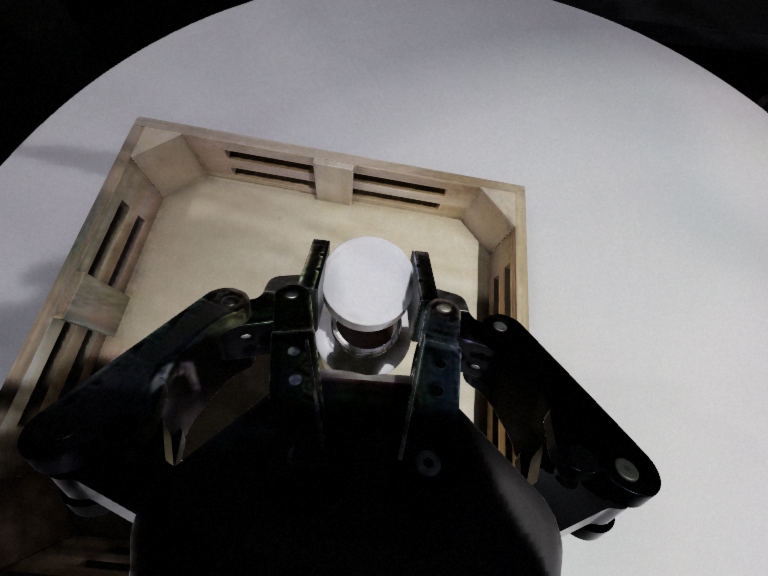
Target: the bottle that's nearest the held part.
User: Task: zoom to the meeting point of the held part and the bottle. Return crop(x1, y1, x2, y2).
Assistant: crop(280, 210, 450, 380)
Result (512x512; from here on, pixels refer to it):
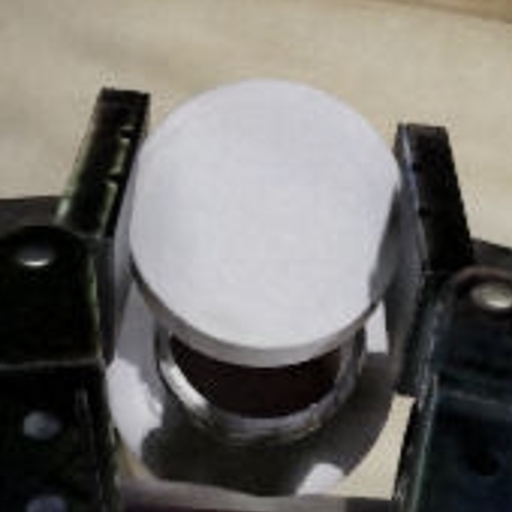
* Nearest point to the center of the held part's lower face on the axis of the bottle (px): (274, 283)
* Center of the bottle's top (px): (263, 324)
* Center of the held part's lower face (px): (263, 232)
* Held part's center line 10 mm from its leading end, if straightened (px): (268, 208)
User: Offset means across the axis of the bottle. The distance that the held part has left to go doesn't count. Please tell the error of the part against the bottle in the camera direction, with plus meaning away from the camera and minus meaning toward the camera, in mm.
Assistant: +7.3 mm
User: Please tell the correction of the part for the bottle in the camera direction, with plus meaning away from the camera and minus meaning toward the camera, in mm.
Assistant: -7.3 mm
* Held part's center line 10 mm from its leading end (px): (268, 210)
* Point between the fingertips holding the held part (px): (269, 160)
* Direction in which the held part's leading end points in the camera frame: [-0.11, 0.31, 0.94]
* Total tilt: 2°
